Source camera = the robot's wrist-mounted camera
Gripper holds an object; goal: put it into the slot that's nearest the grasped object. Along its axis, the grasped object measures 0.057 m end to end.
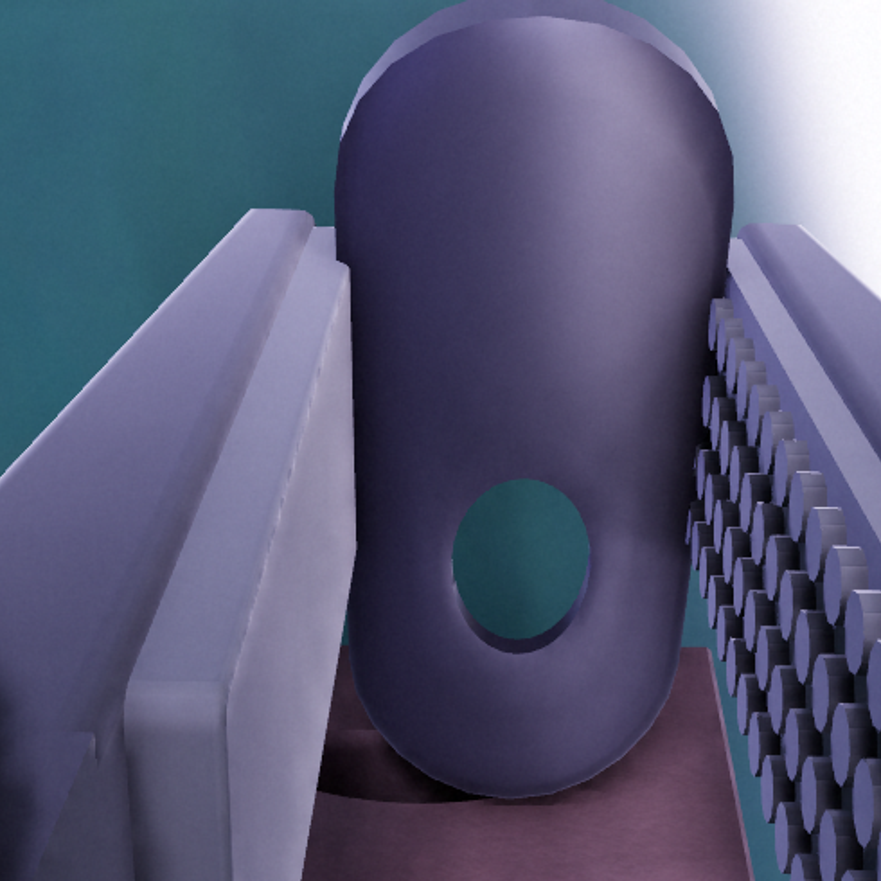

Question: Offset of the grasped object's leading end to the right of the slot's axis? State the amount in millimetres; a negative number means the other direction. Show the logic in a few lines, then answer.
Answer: Leading end at (509, 777), slot at (423, 765)
Gap along the axis ≈ 1.0 mm
Pushed straight in, it lands at (509, 787)
Its miss has a component of 86.2 px right
Scale that way ≈ 13.41 px/mm
Offset = 86.2 / 13.41 = 6.4 mm
Answer: 6.4

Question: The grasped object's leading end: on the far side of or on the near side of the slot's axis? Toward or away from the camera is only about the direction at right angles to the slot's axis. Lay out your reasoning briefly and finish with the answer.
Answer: Leading end at (509, 777), slot at (423, 765)
Gap along the axis ≈ 1.0 mm
Pushed straight in, it lands at (509, 787)
Its miss has a component of 22.3 px to the near side
Scale that way ≈ 8.96 px/mm
Offset = 22.3 / 8.96 = 2.5 mm
Answer: near side

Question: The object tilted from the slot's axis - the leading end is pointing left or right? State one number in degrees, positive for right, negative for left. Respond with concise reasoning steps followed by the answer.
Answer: Leading end at (509, 777)
50 mm back along its center line: (536, 124)
If it were straight, that would be at (525, 118)
The difference has a component of 10.4 px right
At about 17.44 px/mm, that's 10.4 / 17.44 = 0.6 mm
Its tail end leans asin(0.6 / 50) = 1° that way, so its leading end points left
Answer: -1

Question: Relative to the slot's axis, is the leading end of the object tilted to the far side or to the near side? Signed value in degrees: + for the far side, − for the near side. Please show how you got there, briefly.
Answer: Leading end at (509, 777)
50 mm back along its center line: (536, 124)
If it were straight, that would be at (525, 118)
The difference has a component of 6.2 px to the near side
At about 5.88 px/mm, that's 6.2 / 5.88 = 1.1 mm
Its tail end leans asin(1.1 / 50) = 1° that way, so its leading end points to the far side
Answer: 1

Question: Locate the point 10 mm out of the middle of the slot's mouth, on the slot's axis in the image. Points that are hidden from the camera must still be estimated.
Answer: (422, 659)

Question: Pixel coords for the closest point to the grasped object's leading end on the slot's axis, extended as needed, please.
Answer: (423, 755)

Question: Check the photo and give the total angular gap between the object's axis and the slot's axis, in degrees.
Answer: 1 degree
